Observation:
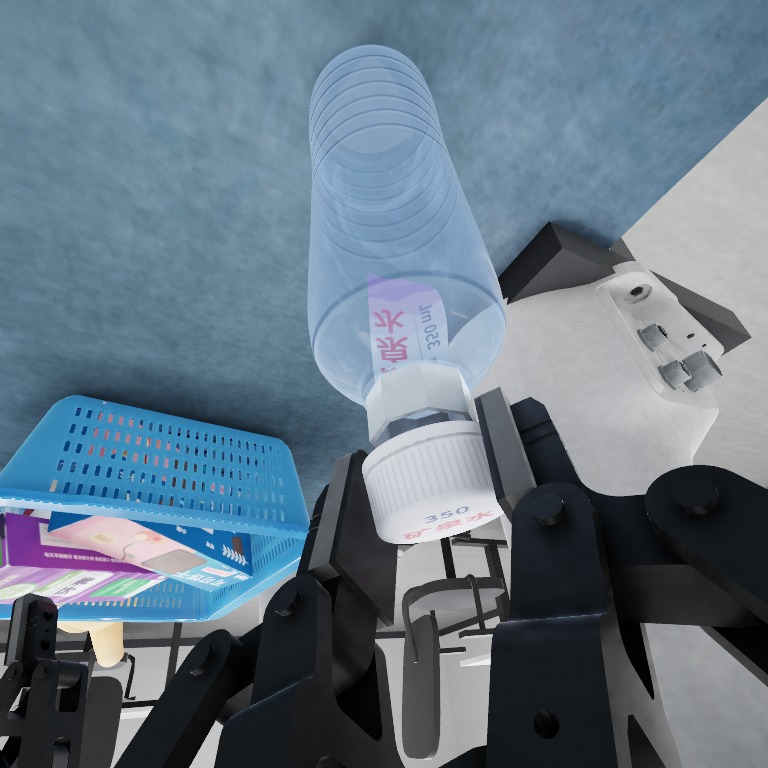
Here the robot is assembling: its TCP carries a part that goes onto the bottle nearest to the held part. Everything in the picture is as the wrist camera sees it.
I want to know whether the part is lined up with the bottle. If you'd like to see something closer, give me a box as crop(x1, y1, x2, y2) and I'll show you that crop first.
crop(310, 370, 520, 580)
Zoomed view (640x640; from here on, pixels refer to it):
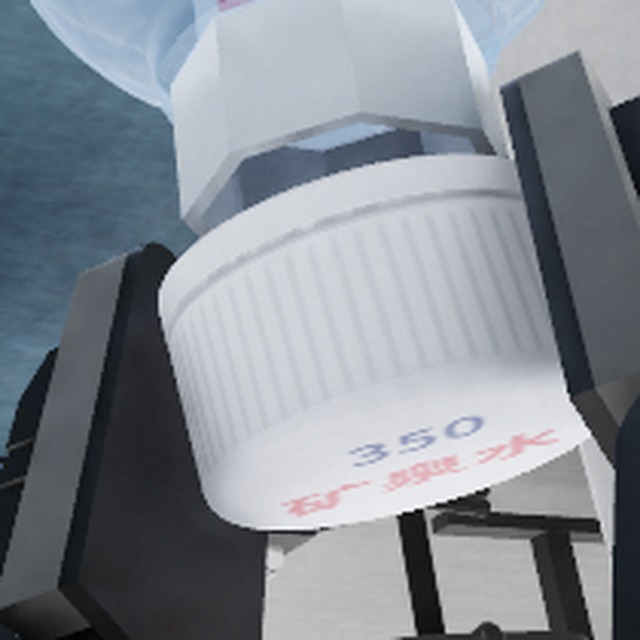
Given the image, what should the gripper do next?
Tilt the part's tail end 7° left and 5° to the near side, pivoting on its leading end. Then guide it straight on.
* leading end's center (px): (358, 256)
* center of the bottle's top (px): (350, 203)
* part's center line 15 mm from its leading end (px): (413, 436)
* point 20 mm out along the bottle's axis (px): (389, 438)
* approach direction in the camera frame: [-0.10, -0.81, 0.59]
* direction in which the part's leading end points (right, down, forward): [-0.23, -0.82, 0.52]
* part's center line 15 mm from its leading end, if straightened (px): (388, 436)
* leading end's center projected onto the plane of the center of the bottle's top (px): (349, 203)
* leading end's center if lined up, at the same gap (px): (359, 256)
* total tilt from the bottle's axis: 9°
